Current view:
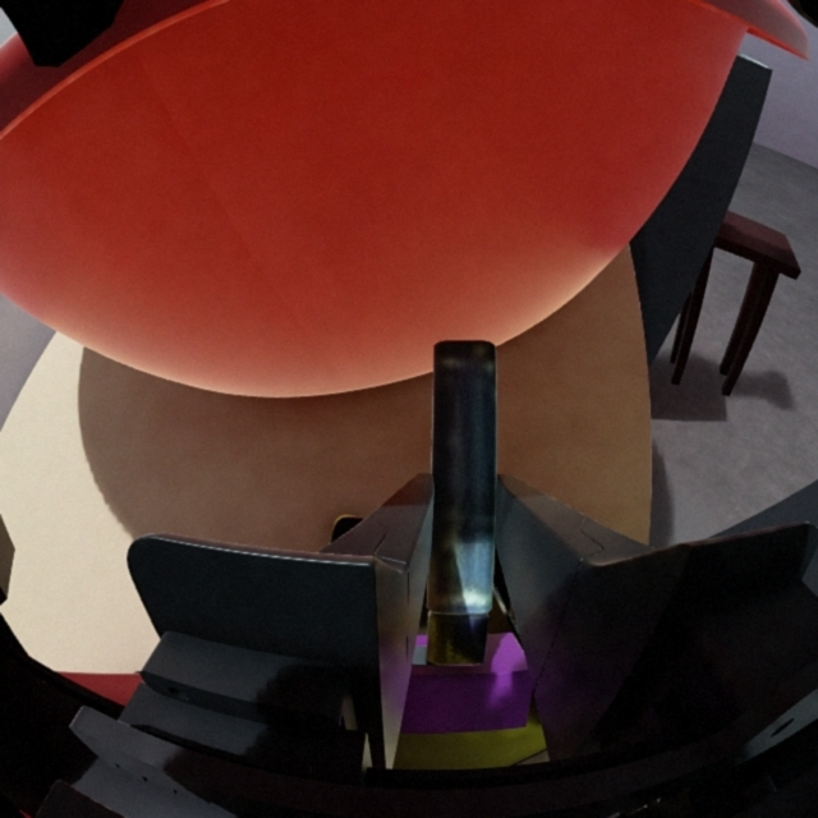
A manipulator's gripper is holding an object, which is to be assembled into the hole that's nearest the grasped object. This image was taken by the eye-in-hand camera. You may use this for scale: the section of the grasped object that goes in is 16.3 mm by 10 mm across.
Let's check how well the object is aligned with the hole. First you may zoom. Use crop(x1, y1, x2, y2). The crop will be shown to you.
crop(320, 450, 610, 740)
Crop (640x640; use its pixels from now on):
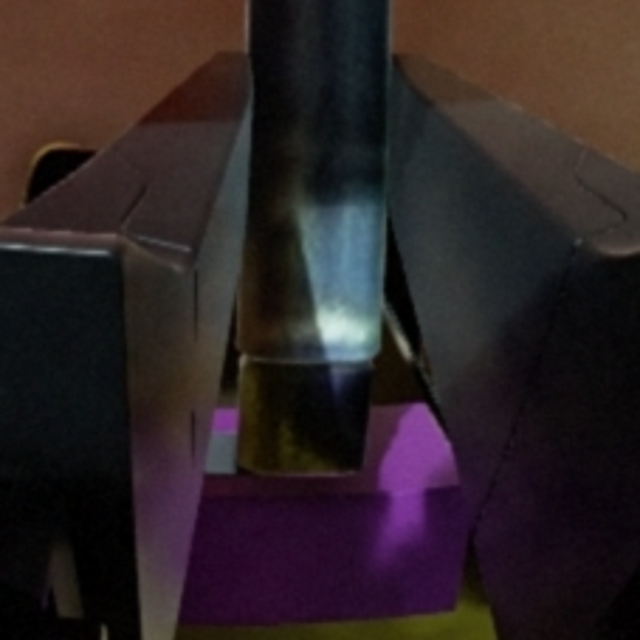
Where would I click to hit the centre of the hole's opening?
(248, 452)
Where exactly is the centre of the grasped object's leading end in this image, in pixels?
(300, 462)
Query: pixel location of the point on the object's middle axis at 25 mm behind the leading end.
(310, 283)
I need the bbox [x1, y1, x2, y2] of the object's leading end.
[235, 446, 365, 480]
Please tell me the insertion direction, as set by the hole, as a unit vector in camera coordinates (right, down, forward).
[-0.02, 0.99, -0.12]
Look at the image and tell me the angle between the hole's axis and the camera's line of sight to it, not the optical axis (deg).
62
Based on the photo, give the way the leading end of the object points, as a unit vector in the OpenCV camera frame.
[-0.03, 0.99, -0.16]
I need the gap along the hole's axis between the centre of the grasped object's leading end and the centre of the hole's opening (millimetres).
4
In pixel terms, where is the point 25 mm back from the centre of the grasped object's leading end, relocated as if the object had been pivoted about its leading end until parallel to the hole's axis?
(310, 286)
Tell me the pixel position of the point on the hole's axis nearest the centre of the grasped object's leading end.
(249, 428)
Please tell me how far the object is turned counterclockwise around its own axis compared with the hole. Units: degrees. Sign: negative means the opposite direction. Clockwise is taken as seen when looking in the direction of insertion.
-7
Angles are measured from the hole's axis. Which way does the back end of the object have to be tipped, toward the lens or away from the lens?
Toward the lens
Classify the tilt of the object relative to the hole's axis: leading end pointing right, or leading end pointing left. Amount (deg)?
0°
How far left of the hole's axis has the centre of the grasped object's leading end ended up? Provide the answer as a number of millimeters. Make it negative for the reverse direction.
-7
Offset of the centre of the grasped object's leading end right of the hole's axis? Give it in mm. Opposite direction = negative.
+7
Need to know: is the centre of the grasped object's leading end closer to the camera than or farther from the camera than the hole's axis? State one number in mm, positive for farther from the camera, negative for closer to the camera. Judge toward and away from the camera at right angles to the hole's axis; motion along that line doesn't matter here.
-10
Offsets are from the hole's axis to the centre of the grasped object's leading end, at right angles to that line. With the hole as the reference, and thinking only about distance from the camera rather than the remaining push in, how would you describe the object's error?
Closer to the camera than the target
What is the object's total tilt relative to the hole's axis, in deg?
3
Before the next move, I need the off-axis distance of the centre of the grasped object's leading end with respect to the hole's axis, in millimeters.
12
